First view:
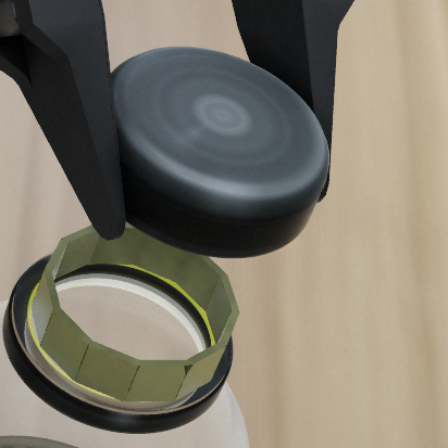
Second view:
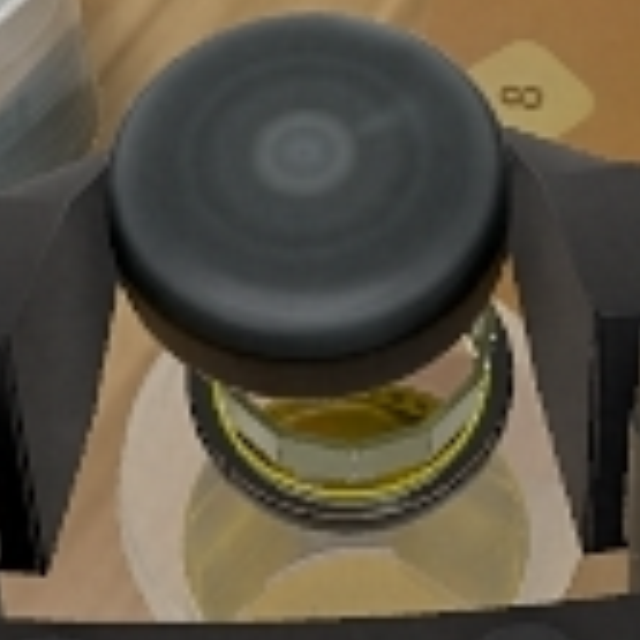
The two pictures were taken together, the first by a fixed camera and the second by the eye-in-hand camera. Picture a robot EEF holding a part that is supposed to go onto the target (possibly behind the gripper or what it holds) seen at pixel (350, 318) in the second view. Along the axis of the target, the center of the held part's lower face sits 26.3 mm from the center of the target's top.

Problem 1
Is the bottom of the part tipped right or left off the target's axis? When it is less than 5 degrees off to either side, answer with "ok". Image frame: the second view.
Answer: ok
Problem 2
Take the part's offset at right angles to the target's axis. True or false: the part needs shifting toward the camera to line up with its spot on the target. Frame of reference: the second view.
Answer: False
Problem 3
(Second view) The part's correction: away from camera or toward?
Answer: Away from the camera.
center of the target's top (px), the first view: (143, 291)
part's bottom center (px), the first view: (197, 172)
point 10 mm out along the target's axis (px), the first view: (158, 252)
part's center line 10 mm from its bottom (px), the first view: (216, 130)
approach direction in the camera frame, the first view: [-0.36, 0.72, 0.59]
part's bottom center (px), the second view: (311, 225)
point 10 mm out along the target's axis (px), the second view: (349, 278)
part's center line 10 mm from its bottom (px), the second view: (306, 171)
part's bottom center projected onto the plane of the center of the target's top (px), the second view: (319, 338)
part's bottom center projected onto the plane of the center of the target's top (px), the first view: (155, 278)
